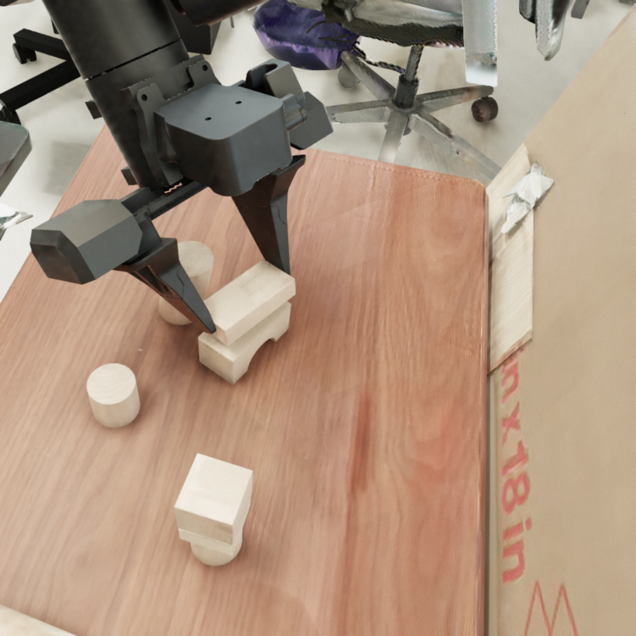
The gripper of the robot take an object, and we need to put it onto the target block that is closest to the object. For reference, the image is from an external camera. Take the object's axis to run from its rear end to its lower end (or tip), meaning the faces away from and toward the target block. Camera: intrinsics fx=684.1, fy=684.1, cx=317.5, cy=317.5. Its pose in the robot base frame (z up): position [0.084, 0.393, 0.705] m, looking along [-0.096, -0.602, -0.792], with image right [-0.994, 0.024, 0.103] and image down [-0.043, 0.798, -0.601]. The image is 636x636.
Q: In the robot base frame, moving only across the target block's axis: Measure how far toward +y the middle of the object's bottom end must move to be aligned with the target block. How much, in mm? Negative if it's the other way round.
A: -0.1

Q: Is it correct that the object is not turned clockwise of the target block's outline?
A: No

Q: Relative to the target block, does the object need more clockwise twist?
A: No.

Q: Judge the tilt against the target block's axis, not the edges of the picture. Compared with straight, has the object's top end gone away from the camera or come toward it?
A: Away

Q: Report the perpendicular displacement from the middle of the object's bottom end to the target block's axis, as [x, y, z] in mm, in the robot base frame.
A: [0.6, -0.1, 0.0]

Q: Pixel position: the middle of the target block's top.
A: (246, 319)

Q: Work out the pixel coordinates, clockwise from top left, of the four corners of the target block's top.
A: (197, 336), (257, 281), (292, 303), (233, 361)

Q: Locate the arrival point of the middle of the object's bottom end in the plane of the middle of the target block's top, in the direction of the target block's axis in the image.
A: (246, 319)

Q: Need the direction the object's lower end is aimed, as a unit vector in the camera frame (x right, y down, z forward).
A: [0.02, 0.68, 0.73]

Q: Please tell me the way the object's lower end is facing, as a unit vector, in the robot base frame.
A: [-0.12, 0.11, -0.99]

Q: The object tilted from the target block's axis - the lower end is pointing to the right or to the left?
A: right

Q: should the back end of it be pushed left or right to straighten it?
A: right

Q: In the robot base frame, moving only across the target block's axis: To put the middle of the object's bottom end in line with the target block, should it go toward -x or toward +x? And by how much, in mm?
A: +x, 0.6 mm

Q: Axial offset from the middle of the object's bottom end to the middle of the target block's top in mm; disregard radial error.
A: 11.8 mm

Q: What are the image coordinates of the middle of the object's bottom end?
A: (247, 308)

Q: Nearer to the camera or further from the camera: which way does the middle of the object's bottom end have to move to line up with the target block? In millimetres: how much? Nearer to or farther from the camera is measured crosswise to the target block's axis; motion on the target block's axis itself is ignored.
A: further, 0.1 mm

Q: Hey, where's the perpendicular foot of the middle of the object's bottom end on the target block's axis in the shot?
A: (246, 308)

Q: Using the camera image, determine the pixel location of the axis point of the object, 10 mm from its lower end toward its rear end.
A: (245, 297)
